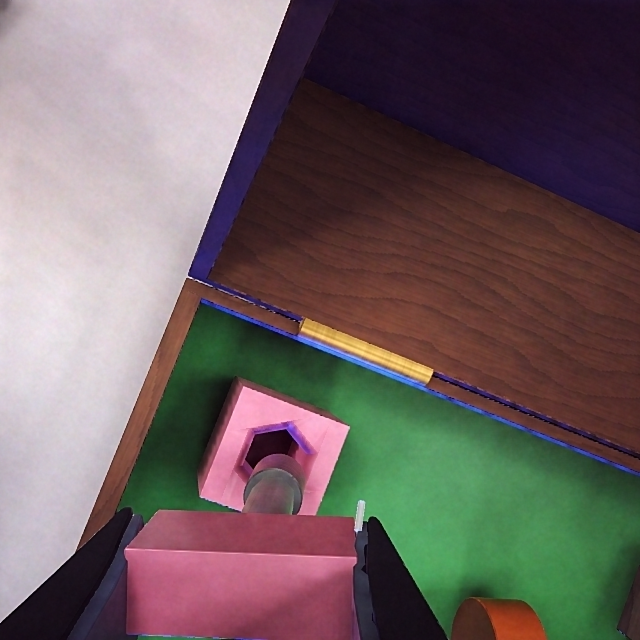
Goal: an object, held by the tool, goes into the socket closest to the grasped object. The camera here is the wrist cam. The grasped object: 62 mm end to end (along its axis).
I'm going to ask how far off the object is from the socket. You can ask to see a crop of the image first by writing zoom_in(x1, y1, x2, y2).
zoom_in(170, 350, 380, 560)
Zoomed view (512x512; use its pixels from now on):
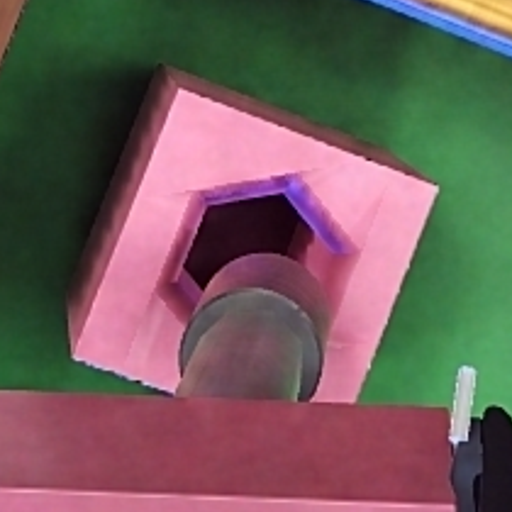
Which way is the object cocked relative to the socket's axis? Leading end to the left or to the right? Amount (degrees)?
right, 12 degrees
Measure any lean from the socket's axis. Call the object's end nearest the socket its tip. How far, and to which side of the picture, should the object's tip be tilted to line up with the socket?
12° to the left
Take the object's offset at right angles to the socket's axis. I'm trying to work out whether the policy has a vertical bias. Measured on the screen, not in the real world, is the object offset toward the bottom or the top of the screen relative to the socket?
Bottom
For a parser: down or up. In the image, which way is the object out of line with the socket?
down
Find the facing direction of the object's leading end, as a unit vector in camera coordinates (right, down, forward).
[0.03, -0.03, 1.00]
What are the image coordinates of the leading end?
[264, 317]
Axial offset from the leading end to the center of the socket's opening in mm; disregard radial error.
Unclear from nearly end-on: probably 0 to 18 mm. A look from the side would settle it.
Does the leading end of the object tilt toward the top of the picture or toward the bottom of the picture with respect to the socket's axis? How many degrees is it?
up, 1 degree
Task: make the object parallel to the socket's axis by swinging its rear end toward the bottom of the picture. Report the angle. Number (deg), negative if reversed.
-1
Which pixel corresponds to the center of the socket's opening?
[258, 271]
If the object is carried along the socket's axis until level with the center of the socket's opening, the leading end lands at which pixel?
[252, 296]
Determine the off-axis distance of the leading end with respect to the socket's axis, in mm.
2 mm
